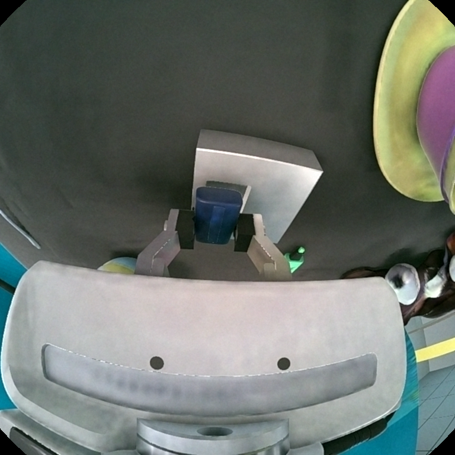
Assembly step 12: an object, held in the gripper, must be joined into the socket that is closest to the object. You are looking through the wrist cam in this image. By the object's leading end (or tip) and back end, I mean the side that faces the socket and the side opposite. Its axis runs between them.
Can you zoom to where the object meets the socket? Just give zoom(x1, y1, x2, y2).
zoom(170, 140, 270, 240)
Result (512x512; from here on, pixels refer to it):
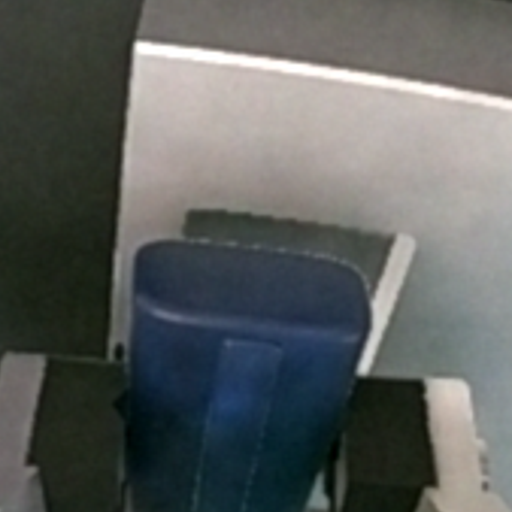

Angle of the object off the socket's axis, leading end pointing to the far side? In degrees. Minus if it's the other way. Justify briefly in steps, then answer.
If it were straight, the object would be seen about 49° from end-on
It's seen about 47° from end-on
Its back end leans 49 - 47 = 2° to the near side, so its leading end points to the far side
Answer: 2

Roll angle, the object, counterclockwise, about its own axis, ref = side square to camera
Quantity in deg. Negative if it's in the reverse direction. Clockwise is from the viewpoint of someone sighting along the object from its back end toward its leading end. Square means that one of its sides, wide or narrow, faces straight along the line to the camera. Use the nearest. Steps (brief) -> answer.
Across its leading end, its midline runs from x=134, y=349 to x=326, y=371
Square to the camera, that would run from x=134, y=355 to x=327, y=365
So it's rolled about 5° clockwise
Answer: -5

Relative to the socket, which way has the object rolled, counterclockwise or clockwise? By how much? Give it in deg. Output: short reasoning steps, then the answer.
Across its leading end, its midline runs from x=134, y=349 to x=326, y=371
Matched to the socket, that would run from x=134, y=348 to x=326, y=371
So it's rolled about 1° counterclockwise
Answer: 1° counterclockwise

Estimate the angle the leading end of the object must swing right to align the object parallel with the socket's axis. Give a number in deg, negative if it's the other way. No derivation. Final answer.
0

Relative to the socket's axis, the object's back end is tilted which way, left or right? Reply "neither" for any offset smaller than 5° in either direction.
neither

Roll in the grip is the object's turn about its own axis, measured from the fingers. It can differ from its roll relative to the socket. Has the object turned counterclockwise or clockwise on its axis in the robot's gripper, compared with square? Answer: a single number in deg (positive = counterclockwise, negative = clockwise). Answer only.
-3

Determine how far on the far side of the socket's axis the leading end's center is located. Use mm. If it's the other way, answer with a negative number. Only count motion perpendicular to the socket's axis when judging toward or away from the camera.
-3.4

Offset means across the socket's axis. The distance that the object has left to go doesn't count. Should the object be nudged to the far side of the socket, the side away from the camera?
Yes

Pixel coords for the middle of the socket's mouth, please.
x=275, y=338

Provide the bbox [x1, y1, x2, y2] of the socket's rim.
[157, 205, 418, 442]

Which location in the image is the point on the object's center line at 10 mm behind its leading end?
x=227, y=424

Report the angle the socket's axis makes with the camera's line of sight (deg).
48

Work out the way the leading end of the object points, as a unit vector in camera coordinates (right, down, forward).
[0.00, -0.78, 0.63]

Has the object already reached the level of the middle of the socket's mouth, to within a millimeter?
No

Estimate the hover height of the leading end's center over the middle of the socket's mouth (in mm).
6.9

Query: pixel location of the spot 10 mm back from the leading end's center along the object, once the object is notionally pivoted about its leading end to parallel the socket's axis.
x=227, y=427

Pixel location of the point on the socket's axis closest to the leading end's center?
x=274, y=380

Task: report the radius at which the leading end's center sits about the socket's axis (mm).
6.2
